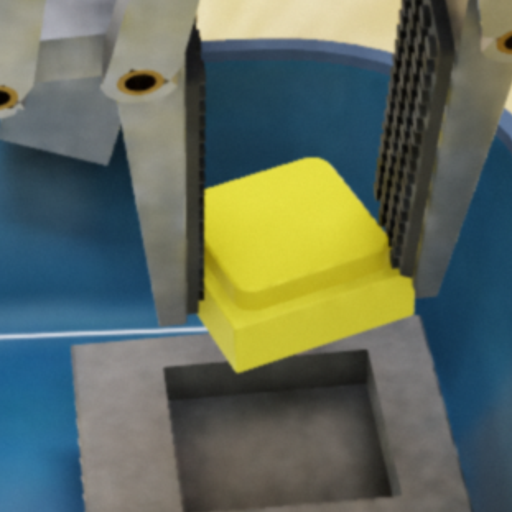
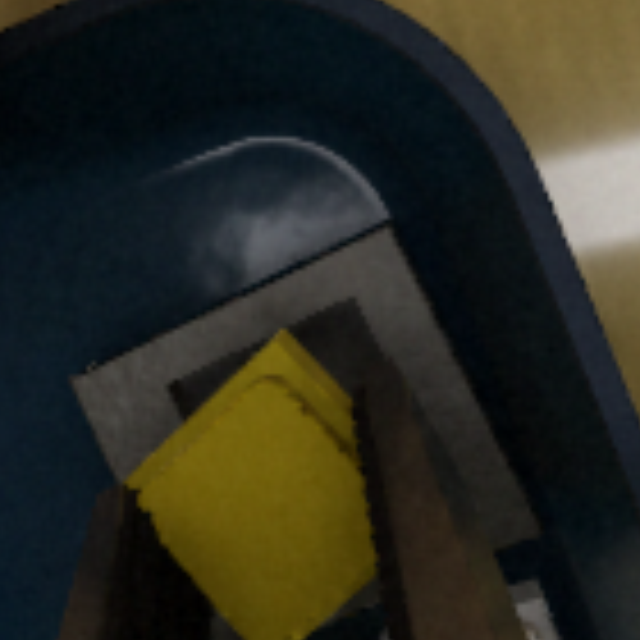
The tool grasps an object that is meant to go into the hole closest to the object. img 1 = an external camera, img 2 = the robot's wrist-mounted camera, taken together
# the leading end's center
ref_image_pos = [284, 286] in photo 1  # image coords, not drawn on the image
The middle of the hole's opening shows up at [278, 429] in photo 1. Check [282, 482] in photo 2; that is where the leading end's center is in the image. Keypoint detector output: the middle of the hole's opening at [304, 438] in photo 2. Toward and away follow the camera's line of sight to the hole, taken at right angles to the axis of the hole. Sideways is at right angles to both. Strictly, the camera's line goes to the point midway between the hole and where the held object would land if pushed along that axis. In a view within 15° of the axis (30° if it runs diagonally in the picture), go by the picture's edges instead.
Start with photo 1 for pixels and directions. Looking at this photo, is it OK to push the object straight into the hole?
No. Twist the object 18° clockwise, as seen from its tail end. Then slide it straight in.
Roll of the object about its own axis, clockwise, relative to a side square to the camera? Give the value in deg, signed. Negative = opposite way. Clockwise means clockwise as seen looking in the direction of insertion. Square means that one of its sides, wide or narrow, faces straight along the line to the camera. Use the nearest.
-24
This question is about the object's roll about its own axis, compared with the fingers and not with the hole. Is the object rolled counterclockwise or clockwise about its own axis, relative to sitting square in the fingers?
Counterclockwise
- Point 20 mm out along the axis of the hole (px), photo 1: [278, 343]
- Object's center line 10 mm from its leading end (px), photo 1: [283, 239]
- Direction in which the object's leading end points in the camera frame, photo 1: [0.07, 0.74, 0.67]
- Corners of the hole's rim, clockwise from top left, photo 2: [165, 385], [352, 295], [450, 493], [257, 577]
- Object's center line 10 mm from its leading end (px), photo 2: [271, 506]
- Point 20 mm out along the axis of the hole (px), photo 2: [289, 471]
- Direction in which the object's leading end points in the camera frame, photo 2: [0.18, -0.02, 0.98]
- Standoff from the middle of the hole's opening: 31 mm
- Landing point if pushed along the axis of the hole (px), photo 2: [307, 428]
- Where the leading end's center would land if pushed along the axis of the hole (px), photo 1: [284, 423]
